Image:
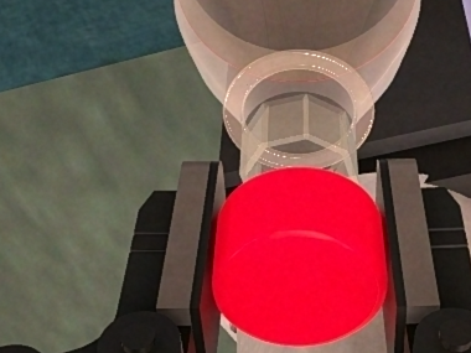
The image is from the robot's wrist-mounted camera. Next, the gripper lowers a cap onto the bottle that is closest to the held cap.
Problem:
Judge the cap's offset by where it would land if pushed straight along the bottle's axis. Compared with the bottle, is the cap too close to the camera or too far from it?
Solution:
Too close
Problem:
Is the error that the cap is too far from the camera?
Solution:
No
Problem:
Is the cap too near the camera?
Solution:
Yes
